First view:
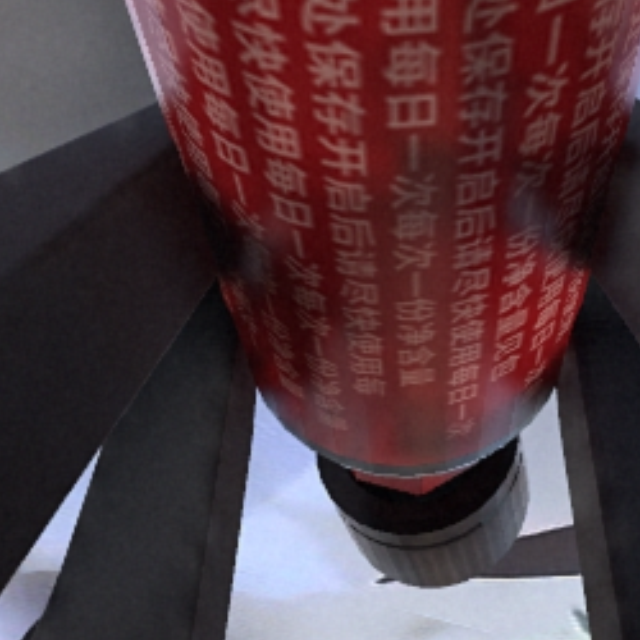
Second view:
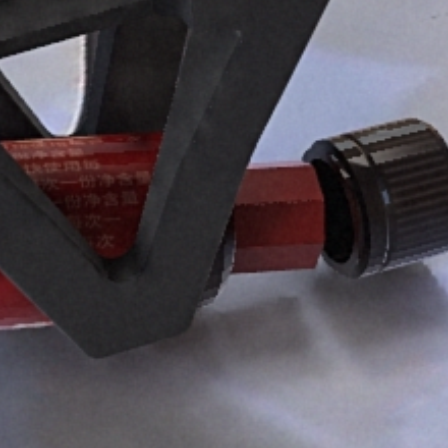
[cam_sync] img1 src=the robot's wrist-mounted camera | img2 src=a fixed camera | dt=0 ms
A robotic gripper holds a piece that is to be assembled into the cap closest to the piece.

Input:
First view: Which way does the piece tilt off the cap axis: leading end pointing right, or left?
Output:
left

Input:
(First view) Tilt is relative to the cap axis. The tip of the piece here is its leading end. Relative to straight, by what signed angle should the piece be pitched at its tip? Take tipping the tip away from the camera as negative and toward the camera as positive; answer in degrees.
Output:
+8°

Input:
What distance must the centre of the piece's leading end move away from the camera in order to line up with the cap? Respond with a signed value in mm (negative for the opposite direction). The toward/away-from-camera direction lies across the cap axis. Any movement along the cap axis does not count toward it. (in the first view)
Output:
0.4

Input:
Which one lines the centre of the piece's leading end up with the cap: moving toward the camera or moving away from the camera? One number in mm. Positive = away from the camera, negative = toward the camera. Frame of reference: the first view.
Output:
0.4

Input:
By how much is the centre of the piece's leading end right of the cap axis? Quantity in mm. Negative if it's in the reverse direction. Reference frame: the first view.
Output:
0.1

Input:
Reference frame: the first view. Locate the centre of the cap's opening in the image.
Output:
(414, 427)

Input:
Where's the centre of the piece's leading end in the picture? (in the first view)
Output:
(411, 413)

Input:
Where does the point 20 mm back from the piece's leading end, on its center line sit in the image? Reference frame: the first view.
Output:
(408, 305)

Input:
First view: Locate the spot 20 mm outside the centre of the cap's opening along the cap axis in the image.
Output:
(374, 307)

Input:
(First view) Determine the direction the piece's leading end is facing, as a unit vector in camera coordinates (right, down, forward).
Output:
[-0.05, 0.60, 0.80]

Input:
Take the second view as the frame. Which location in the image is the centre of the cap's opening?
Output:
(329, 211)

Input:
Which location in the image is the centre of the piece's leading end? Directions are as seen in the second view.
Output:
(307, 214)

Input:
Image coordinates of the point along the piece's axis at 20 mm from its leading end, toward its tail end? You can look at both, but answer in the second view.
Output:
(168, 223)

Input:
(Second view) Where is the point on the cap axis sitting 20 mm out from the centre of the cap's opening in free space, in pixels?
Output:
(197, 245)

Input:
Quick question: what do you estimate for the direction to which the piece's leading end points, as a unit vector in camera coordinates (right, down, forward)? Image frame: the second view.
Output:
[0.97, -0.06, 0.24]

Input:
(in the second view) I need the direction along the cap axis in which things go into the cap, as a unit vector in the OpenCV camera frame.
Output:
[0.93, -0.23, 0.30]

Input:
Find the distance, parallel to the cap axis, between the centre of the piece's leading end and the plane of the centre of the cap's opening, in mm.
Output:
3.3 mm

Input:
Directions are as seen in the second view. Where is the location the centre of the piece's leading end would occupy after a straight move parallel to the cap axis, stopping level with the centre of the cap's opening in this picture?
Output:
(328, 208)

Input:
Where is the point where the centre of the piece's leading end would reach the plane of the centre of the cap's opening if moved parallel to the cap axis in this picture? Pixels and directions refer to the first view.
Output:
(416, 430)
